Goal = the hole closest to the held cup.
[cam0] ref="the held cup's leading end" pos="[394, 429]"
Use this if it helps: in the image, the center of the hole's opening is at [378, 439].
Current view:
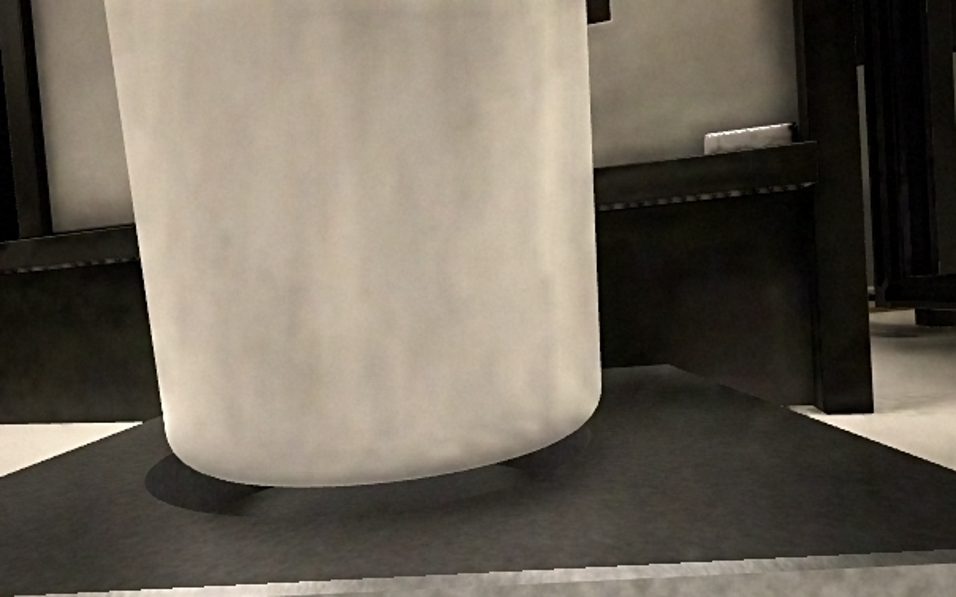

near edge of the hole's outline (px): [379, 511]
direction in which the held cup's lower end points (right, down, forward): [0.09, 1.00, 0.03]
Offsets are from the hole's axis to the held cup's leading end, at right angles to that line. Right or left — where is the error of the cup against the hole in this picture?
Right
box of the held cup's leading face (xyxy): [184, 394, 590, 495]
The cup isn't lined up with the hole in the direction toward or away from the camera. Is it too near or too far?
Too near
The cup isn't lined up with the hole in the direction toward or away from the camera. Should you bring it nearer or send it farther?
Farther
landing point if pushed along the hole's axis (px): [395, 443]
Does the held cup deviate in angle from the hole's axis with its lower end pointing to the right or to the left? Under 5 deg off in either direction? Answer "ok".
ok
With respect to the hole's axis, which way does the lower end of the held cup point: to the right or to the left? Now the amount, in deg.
right, 0.9 deg
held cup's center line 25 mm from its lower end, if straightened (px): [382, 268]
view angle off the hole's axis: 77.1 deg
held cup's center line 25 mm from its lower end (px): [379, 268]
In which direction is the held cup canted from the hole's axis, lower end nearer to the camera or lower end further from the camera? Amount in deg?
nearer, 0.1 deg
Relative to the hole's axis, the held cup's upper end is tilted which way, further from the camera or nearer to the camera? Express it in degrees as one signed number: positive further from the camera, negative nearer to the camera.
+0.1
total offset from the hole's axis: 5.2 mm
